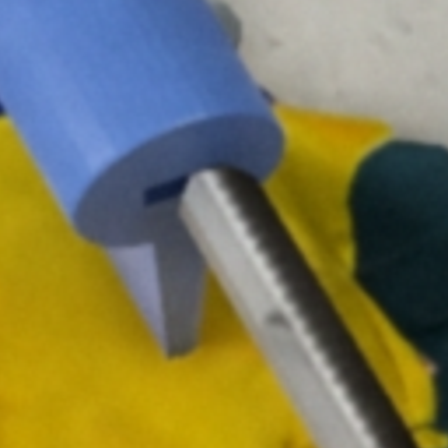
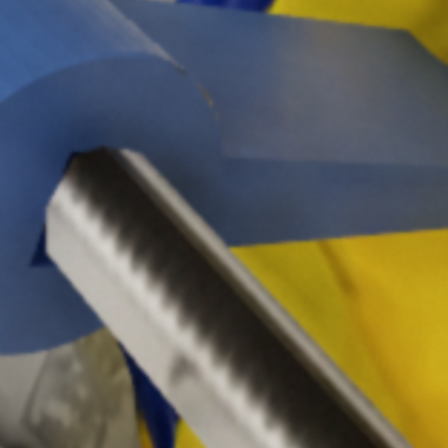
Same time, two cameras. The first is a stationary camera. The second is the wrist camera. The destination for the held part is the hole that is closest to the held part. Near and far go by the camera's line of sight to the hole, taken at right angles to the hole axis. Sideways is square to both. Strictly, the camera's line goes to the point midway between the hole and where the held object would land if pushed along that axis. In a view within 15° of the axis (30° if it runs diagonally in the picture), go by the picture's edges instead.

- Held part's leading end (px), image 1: [208, 178]
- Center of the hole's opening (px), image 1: [185, 184]
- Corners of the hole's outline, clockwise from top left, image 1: [143, 190], [224, 160], [223, 178], [144, 207]
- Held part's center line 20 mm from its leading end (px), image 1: [282, 302]
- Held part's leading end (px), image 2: [79, 185]
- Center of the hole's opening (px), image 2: [73, 209]
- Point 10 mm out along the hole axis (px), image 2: [135, 273]
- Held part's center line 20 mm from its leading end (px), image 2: [198, 322]
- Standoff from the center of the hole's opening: 1 mm
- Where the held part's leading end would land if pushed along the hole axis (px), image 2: [74, 180]
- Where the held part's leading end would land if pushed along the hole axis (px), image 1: [205, 173]
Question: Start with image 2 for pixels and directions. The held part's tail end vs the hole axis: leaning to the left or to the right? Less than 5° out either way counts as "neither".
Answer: neither
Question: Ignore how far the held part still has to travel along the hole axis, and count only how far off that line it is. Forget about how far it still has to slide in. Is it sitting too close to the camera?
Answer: Yes
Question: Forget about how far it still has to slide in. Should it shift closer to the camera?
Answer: No
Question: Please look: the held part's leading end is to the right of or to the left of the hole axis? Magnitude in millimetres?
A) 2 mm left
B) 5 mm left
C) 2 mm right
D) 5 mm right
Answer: C
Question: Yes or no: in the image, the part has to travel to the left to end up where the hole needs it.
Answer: Yes
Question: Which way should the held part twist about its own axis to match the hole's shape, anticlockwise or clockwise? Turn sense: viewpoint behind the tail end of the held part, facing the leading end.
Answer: Anticlockwise
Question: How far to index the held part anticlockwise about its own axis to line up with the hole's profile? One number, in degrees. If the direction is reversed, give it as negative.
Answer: 8
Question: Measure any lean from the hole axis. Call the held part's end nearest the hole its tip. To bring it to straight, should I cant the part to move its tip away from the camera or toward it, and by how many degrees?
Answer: Tip toward the camera, 2°
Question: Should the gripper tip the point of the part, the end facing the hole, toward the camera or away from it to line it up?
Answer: Toward the camera
